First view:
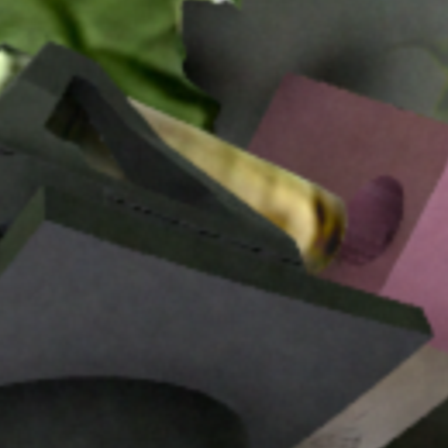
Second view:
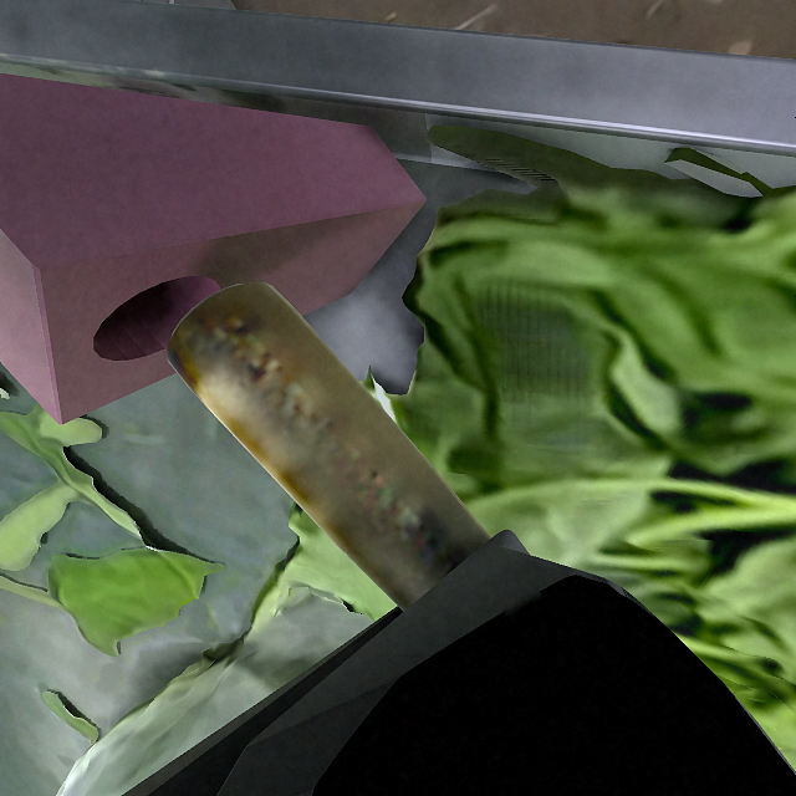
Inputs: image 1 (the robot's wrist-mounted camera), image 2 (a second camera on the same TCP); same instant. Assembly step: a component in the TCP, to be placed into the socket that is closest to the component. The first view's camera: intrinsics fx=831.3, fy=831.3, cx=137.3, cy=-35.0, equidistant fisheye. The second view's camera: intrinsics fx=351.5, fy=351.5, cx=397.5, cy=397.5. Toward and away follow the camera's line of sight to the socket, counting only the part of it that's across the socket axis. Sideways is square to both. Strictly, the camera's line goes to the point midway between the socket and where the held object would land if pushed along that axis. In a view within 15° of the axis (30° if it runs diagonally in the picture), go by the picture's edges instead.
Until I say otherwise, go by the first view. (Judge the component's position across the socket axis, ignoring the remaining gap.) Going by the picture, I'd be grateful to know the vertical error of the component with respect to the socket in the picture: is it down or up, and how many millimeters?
Down, 10 mm
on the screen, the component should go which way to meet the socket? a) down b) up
b
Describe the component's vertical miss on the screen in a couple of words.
Too far down
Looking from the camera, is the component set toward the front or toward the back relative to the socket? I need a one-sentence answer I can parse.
It is set toward the back.
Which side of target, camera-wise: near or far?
Far.
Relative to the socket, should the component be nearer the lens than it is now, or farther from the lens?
Nearer
